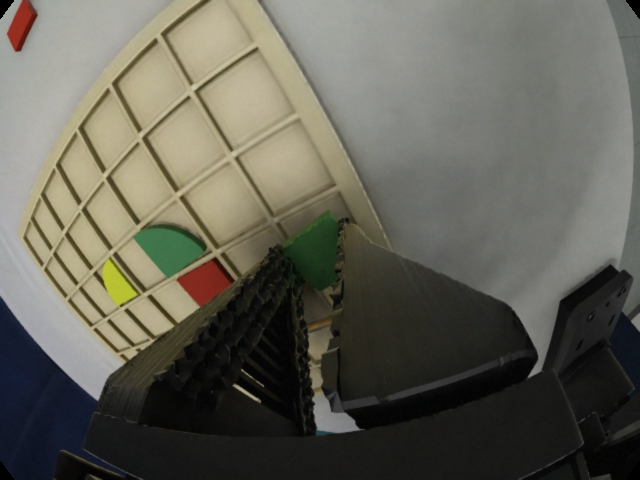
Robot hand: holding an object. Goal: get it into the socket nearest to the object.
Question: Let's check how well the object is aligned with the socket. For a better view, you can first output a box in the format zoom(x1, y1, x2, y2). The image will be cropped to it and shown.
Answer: zoom(230, 130, 390, 290)
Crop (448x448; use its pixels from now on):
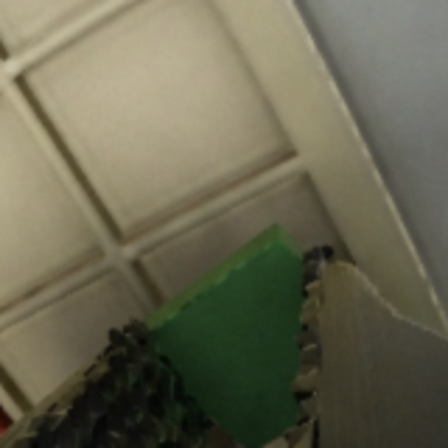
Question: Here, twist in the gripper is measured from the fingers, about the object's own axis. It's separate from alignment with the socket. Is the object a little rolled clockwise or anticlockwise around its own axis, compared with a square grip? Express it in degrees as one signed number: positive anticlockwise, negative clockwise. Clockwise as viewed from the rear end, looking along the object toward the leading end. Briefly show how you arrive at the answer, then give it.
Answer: Across its leading end, its midline runs from (194,383) to (338,286)
Square in the fingers, that would run from (178,364) to (352,307)
So it's rolled about 18° anticlockwise
Final answer: 18
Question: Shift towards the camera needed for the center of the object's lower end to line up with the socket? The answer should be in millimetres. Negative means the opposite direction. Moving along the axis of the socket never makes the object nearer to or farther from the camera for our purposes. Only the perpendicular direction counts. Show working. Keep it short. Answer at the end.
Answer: Leading end at (263,337), socket at (263,298)
Gap along the axis ≈ 3.6 mm
Pushed straight in, it lands at (263,324)
Its miss has a component of 26.3 px further from the camera
Scale that way ≈ 6.22 px/mm
Offset = 26.3 / 6.22 = 4.2 mm
Final answer: 4.2
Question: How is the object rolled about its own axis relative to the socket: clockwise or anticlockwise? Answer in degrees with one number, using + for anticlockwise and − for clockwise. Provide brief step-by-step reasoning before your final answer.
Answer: Across its leading end, its midline runs from (194,383) to (338,286)
Matched to the socket, that would run from (183,371) to (348,300)
So it's rolled about 12° anticlockwise
Final answer: 12
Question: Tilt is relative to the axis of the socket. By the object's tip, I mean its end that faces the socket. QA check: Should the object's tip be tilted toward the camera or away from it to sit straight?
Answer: The tip should be tilted 5° away from the camera.
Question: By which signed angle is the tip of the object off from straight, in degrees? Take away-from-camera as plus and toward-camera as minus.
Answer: -5°
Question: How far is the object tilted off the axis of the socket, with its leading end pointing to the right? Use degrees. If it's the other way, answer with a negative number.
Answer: 0
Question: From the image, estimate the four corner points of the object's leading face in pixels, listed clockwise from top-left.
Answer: (131,327), (277,219), (392,345), (251,433)
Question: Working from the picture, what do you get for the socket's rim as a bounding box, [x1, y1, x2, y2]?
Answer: [127, 170, 392, 406]
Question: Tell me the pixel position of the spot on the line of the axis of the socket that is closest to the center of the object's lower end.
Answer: (263,310)
